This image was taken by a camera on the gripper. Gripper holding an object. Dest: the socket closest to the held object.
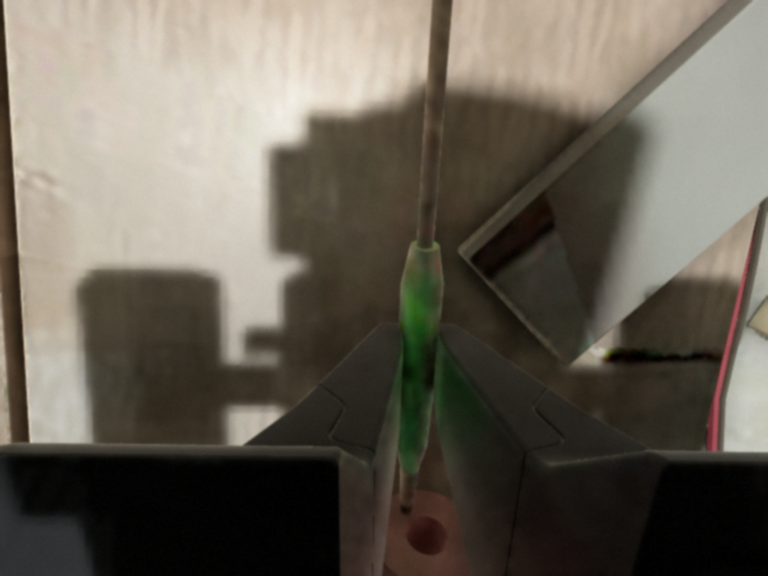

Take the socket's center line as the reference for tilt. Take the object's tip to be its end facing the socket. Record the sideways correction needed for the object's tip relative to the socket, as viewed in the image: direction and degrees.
Left, 7°
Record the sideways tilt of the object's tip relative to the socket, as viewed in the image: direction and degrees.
Right, 7°
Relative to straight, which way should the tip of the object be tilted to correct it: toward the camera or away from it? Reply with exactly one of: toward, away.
toward
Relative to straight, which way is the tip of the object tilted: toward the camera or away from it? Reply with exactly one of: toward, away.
away
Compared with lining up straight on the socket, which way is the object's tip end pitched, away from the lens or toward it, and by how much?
Away from the lens, 2°
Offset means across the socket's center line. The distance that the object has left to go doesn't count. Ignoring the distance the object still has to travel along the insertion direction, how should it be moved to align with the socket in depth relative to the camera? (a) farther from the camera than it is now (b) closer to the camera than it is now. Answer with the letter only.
b
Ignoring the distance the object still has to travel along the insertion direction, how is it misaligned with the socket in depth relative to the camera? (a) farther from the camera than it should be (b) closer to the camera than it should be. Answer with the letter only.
a
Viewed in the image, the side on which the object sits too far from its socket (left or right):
Left
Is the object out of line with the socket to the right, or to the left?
left
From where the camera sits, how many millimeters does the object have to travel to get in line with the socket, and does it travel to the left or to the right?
6.2 mm, to the right
